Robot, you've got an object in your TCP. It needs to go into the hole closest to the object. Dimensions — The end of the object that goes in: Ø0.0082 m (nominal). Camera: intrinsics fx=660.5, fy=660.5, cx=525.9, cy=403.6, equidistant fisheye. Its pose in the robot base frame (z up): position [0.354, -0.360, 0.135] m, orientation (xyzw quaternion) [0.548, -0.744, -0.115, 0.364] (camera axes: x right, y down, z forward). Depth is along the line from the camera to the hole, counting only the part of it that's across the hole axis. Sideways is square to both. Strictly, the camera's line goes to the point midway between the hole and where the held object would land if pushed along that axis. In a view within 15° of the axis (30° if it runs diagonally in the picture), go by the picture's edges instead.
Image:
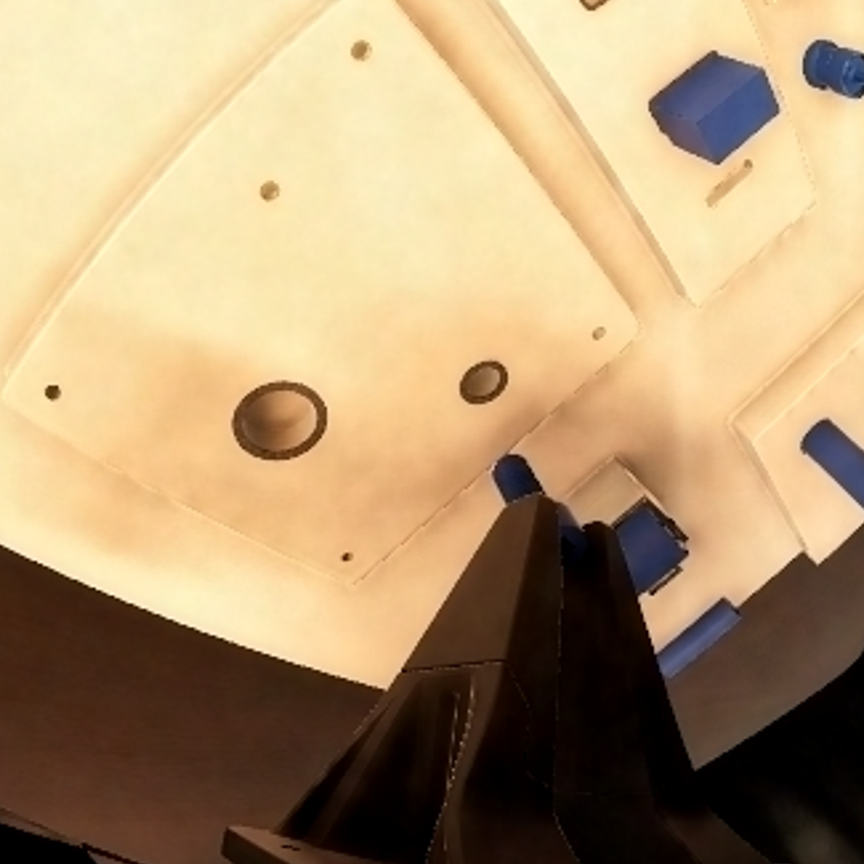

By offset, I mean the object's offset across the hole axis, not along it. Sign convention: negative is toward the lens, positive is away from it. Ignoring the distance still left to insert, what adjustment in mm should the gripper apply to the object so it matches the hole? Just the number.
-1.9
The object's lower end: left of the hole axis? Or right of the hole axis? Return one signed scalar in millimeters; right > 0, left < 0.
-5.7
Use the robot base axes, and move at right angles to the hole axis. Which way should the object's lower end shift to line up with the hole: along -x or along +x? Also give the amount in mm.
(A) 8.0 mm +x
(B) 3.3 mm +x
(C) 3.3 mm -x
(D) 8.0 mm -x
B
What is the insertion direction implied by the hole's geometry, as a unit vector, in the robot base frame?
[0.00, 0.00, -1.00]
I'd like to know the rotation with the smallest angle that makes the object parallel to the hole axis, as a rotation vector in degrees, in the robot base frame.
[4, -9, 0]
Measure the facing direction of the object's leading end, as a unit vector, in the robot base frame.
[-0.16, -0.08, -0.98]
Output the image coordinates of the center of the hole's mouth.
(484, 383)
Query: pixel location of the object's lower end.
(509, 469)
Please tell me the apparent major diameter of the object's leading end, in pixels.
38
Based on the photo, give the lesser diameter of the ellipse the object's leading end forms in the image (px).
29
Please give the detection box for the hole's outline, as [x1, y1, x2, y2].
[466, 367, 500, 398]
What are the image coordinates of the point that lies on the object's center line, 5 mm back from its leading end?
(516, 482)
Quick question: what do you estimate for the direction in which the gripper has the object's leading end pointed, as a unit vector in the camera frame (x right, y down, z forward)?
[-0.32, -0.48, 0.82]
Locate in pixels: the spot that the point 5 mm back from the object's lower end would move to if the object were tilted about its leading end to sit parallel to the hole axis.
(519, 484)
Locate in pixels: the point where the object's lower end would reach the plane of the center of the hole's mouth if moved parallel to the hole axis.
(467, 401)
